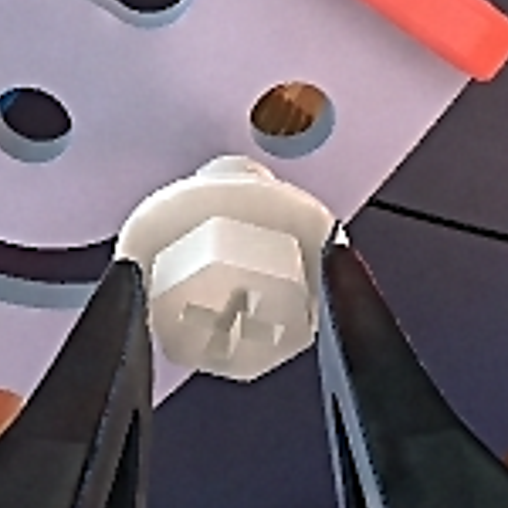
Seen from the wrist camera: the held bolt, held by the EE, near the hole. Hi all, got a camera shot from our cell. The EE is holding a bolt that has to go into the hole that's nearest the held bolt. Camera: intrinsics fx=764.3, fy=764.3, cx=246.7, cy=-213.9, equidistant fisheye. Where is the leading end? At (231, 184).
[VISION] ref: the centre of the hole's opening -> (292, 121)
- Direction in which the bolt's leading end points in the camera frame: [-0.01, -0.01, 1.00]
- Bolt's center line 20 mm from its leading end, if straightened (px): (242, 248)
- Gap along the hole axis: 9.1 mm
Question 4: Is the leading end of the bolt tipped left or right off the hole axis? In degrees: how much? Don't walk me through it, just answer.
5° right
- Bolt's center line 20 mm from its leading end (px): (230, 249)
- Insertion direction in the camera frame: [-0.10, 0.00, 1.00]
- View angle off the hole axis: 27°
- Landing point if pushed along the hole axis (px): (228, 160)
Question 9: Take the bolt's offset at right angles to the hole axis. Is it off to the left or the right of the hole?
left
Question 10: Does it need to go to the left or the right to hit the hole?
right
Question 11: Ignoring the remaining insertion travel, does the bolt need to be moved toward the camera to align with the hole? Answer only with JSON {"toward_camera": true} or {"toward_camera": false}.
{"toward_camera": true}
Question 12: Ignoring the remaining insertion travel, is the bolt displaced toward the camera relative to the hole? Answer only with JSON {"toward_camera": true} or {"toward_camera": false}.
{"toward_camera": false}
